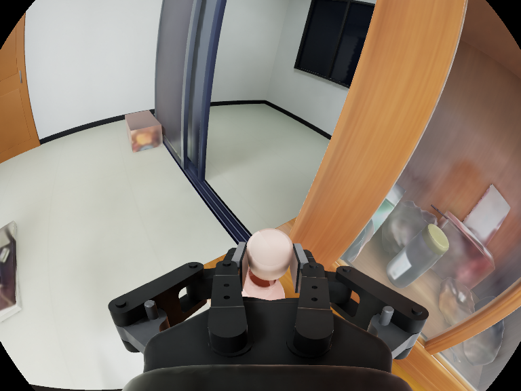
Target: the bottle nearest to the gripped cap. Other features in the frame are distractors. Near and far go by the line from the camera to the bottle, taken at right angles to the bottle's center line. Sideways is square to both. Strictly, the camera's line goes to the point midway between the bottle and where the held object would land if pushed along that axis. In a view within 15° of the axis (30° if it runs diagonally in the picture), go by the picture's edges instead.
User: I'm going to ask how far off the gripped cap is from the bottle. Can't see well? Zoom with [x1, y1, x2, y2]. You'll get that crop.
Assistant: [210, 200, 310, 300]
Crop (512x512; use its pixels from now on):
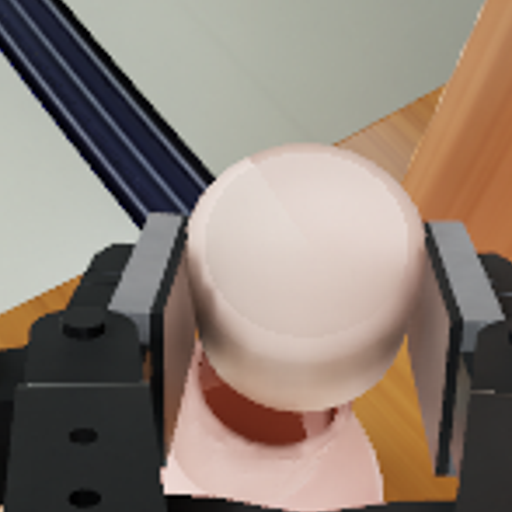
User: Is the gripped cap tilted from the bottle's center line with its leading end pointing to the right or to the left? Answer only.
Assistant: right
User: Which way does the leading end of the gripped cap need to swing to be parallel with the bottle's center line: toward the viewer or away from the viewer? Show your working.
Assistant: If it were straight, the gripped cap would be seen about 34° from end-on
It's seen about 20° from end-on
Its tail end leans 34 - 20 = 14° toward the viewer, so its leading end points away from the viewer
Answer: toward
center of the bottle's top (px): (272, 378)
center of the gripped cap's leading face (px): (301, 310)
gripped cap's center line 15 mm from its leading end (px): (304, 275)
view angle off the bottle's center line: 30°
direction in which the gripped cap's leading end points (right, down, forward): [0.01, 0.62, 0.79]
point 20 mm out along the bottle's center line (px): (298, 322)
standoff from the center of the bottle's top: 21.2 mm
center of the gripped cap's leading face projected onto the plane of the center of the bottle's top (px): (273, 371)
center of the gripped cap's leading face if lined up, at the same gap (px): (299, 318)
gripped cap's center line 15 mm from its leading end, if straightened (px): (324, 259)
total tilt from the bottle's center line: 16°
